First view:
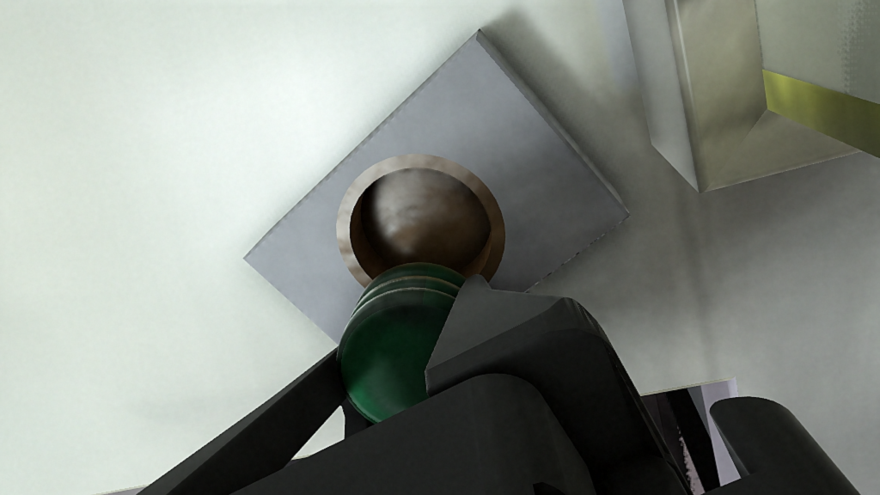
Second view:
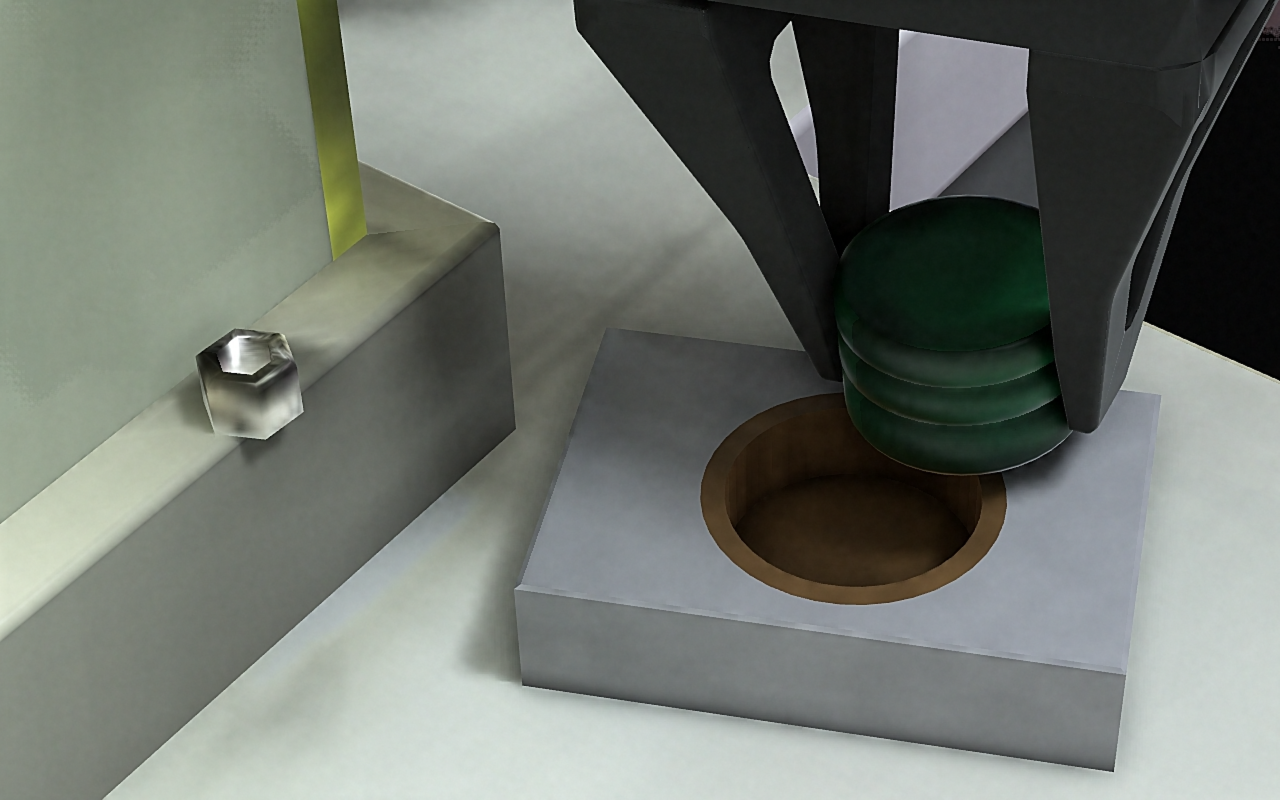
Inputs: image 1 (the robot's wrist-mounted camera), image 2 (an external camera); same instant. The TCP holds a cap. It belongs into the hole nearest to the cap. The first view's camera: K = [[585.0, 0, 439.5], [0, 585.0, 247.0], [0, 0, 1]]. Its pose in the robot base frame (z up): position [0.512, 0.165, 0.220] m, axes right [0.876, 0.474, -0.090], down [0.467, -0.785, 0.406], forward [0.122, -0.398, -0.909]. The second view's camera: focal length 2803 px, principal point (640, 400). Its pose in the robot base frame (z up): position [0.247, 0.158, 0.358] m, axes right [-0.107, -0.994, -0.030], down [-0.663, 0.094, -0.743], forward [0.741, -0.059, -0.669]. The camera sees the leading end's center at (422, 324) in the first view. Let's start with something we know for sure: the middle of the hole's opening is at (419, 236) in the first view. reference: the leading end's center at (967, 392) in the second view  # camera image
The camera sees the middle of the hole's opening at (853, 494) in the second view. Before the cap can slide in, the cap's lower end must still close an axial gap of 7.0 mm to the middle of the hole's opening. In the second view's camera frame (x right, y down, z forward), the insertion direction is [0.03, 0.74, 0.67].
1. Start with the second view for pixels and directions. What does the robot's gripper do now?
Tilt the cap's rear end 5 degrees right, pivoting on its leading end. Move the cap 15.3 mm left and 14.6 mm toward the camera. Then guide it straight in.
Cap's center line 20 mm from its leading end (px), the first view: (415, 365)
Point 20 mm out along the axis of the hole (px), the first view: (408, 272)
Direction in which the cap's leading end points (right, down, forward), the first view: [0.05, -0.34, 0.94]
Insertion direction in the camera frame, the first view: [0.09, -0.41, 0.91]
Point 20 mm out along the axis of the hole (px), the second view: (856, 387)
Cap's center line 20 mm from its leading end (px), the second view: (961, 284)
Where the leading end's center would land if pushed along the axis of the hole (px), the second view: (965, 429)
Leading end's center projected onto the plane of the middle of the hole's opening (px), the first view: (425, 310)
